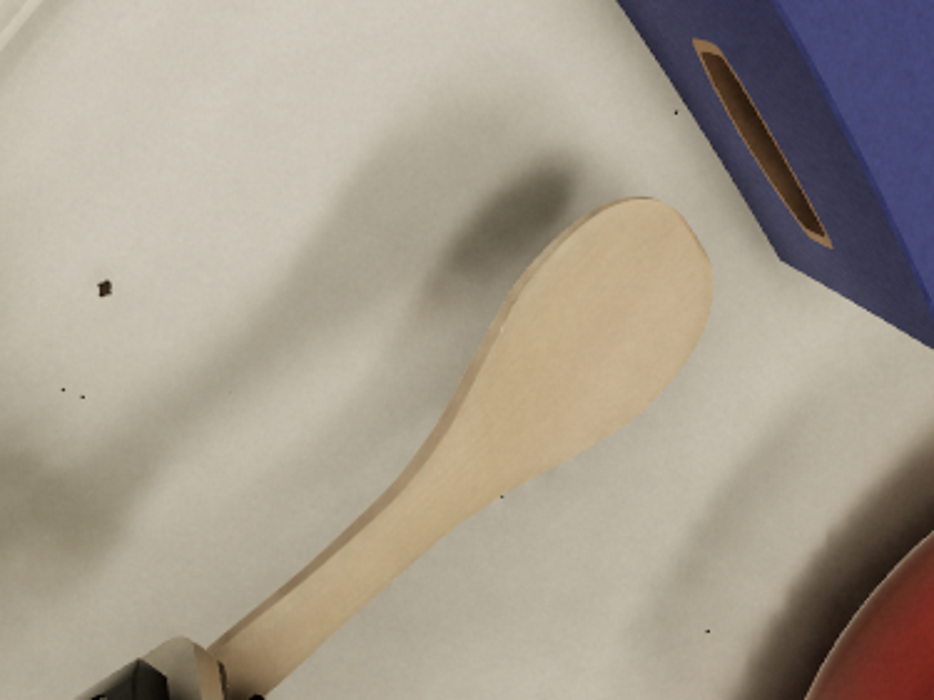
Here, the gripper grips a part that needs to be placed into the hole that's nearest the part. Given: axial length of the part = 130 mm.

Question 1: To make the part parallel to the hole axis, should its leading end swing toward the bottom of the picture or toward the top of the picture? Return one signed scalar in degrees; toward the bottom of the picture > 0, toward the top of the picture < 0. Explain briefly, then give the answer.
Leading end at (692, 231)
50 mm back along its center line: (439, 488)
If it were straight, that would be at (423, 467)
The difference has a component of 25.4 px toward the bottom of the picture
At about 7.27 px/mm, that's 25.4 / 7.27 = 3.5 mm
Its rear end leans asin(3.5 / 50) = 4° that way, so its leading end points toward the top of the picture
Final answer: 4
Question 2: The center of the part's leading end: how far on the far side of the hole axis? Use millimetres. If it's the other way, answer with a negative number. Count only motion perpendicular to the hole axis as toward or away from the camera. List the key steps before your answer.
Leading end at (692, 231), hole at (761, 145)
Gap along the axis ≈ 17.7 mm
Pushed straight in, it lands at (778, 150)
Its miss has a component of 9.2 px nearer to the camera
Scale that way ≈ 2.2 px/mm
Offset = 9.2 / 2.2 = 4.2 mm
Final answer: -4.2
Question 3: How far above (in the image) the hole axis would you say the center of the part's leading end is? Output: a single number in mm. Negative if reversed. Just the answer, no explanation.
-2.1
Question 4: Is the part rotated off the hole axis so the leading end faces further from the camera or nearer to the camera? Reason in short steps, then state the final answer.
If it were straight, the part would be seen about 77° from end-on
It's seen about 71° from end-on
Its rear end leans 77 - 71 = 6° nearer to the camera, so its leading end points further from the camera
Final answer: further
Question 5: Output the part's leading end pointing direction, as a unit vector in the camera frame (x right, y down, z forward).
[0.72, -0.69, 0.02]
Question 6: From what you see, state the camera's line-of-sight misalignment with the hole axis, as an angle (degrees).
71
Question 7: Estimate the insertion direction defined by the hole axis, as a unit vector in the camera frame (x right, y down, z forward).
[0.75, -0.66, -0.11]
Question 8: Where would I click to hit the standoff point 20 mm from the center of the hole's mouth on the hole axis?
(666, 235)
